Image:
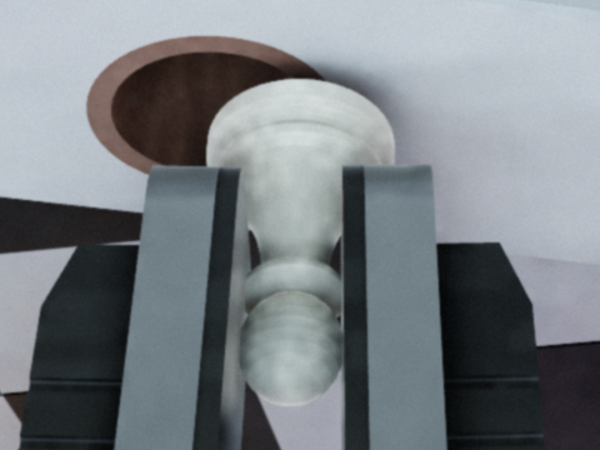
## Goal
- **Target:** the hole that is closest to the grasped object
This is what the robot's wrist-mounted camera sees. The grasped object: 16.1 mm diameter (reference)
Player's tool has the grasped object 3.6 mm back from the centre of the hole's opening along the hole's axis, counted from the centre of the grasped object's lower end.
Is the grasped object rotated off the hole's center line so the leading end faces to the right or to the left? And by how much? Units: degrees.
Right, 1°
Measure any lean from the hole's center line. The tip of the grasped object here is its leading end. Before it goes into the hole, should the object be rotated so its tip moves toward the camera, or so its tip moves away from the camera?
It should be rotated so its tip moves toward the camera.
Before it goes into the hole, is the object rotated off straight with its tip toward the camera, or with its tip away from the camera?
It's rotated with its tip away from the camera.
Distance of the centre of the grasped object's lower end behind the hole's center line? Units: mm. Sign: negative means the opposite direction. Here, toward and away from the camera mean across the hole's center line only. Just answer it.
-2.1
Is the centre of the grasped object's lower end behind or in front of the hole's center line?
In front
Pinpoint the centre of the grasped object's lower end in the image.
x=301, y=138
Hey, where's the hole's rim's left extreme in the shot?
x=111, y=111
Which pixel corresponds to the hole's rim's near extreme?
x=215, y=52
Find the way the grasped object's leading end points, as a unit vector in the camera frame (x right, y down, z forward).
[-0.01, -0.63, 0.77]
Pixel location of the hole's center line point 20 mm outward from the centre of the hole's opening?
x=198, y=317
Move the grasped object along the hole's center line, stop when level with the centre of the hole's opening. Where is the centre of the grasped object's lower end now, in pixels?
x=302, y=105
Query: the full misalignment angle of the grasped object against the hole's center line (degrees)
7°
